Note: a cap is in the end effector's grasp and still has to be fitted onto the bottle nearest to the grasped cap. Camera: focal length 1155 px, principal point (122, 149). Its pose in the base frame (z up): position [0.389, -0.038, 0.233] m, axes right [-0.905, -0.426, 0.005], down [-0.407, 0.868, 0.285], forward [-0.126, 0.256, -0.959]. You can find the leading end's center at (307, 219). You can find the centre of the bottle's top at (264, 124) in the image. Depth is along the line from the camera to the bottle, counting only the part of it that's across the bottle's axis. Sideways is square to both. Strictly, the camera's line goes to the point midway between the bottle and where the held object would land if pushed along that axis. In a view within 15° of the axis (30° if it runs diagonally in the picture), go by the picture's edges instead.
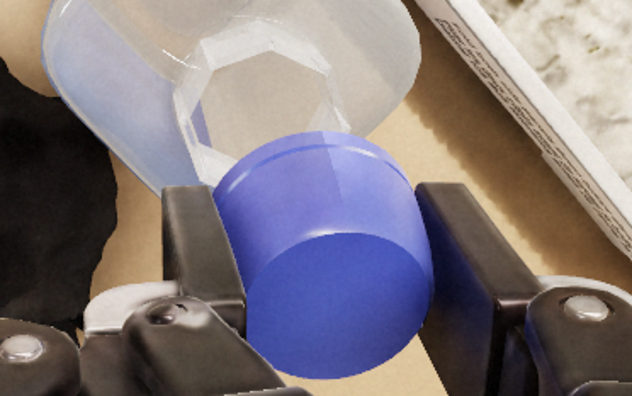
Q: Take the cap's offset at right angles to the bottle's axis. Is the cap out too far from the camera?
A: Yes
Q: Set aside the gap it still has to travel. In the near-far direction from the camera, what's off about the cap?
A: It's too far from the camera.
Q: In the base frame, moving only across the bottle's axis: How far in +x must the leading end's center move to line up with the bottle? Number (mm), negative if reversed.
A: 11.2
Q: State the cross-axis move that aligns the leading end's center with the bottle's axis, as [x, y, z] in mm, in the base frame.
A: [11.2, -9.3, 0.0]
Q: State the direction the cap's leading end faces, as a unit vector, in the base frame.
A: [0.14, -0.20, -0.97]
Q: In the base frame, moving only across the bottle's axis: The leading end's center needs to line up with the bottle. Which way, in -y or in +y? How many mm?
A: -y, 9.3 mm
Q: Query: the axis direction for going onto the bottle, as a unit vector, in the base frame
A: [0.00, 0.00, -1.00]
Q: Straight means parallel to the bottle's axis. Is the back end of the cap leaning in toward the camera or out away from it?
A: away
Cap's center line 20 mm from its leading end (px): (334, 301)
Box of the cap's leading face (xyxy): [202, 128, 412, 302]
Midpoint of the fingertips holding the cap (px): (309, 247)
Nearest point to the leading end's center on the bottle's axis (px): (269, 134)
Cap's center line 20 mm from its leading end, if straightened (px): (331, 270)
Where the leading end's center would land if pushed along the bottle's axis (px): (301, 207)
